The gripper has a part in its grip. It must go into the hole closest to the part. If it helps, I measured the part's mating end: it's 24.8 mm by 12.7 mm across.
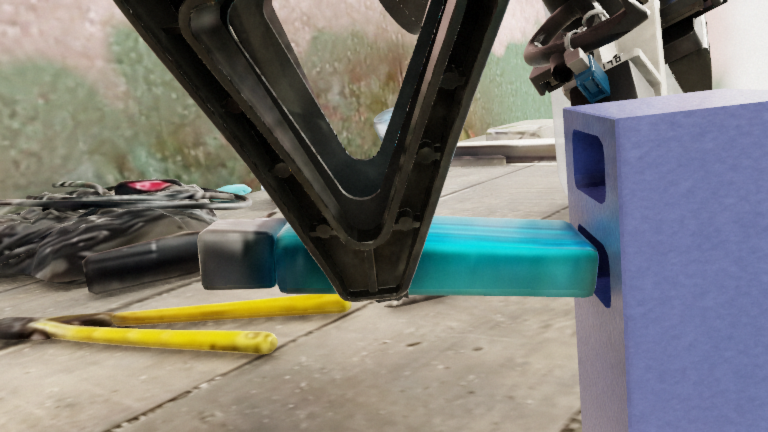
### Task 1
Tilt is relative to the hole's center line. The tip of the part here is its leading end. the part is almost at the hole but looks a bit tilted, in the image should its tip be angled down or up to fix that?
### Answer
its tip should be angled up.
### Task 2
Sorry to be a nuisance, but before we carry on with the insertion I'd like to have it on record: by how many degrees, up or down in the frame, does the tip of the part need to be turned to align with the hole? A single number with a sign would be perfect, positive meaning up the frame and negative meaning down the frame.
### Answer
+6°
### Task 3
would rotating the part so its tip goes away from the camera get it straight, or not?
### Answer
no
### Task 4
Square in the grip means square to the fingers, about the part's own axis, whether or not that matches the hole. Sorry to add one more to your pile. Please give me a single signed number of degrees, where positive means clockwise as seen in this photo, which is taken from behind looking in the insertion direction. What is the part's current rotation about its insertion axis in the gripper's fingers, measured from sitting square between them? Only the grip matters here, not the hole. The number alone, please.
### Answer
-9
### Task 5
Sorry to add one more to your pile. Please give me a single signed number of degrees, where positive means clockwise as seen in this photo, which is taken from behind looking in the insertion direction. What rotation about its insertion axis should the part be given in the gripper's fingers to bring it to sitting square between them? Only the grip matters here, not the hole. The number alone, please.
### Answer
9
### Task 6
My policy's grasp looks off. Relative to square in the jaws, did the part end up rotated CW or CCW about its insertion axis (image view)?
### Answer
CCW
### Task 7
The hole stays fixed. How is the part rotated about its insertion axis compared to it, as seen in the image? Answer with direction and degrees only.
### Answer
clockwise 2 degrees
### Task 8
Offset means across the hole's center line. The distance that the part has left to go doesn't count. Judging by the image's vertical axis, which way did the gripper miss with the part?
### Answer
Up
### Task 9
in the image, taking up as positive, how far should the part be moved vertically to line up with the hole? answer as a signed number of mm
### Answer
-1.4 mm
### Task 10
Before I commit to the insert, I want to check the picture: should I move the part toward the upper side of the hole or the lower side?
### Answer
Move it toward the lower side in the picture.
